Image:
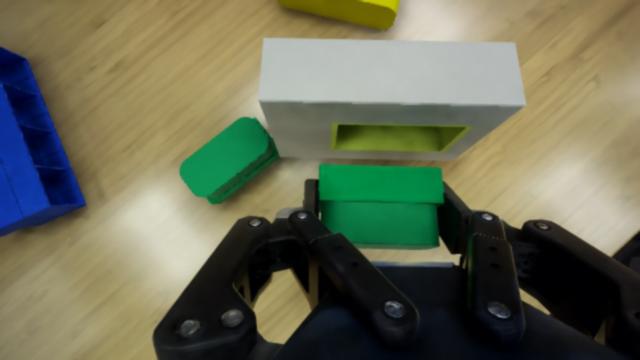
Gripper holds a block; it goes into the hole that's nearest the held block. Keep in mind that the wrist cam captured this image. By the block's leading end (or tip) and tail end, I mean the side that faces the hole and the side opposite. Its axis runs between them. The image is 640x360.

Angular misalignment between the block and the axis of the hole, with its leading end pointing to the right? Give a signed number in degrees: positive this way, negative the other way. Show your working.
Leading end at (375, 175)
30 mm back along its center line: (376, 229)
If it were straight, that would be at (376, 229)
The difference has a component of 0.3 px to the right
At about 1.91 px/mm, that's 0.3 / 1.91 = 0.2 mm
Its tail end leans asin(0.2 / 30) = 0° that way
So: 0
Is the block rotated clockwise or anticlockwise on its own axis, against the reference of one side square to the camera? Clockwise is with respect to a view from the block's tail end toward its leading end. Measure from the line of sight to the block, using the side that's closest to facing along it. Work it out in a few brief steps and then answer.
Across its leading end, its midline runs from (318, 173) to (431, 177)
Square to the camera, that would run from (319, 177) to (434, 173)
So it's rolled about 11° clockwise
So: clockwise
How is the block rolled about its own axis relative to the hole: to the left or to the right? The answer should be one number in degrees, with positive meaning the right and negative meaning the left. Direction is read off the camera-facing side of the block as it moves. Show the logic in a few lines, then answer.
Across its leading end, its midline runs from (318, 173) to (431, 177)
Matched to the hole, that would run from (318, 174) to (431, 176)
So it's rolled about 0°
So: 0
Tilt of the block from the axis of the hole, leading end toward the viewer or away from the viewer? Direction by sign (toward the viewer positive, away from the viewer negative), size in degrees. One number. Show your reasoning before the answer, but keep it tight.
If it were straight, the block would be seen about 74° from end-on
It's seen about 71° from end-on
Its tail end leans 74 - 71 = 3° toward the viewer, so its leading end points away from the viewer
So: -3
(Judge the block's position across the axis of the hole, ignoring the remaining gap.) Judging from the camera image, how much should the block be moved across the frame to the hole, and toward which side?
11.4 mm toward the right
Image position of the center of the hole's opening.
(394, 139)
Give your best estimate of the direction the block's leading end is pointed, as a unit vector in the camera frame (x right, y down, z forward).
[0.03, -0.95, 0.31]
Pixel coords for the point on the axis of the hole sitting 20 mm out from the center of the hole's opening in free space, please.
(395, 172)
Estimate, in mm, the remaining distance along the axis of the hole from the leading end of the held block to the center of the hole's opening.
22.2 mm
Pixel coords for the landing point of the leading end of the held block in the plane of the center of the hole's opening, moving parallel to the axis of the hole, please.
(374, 138)
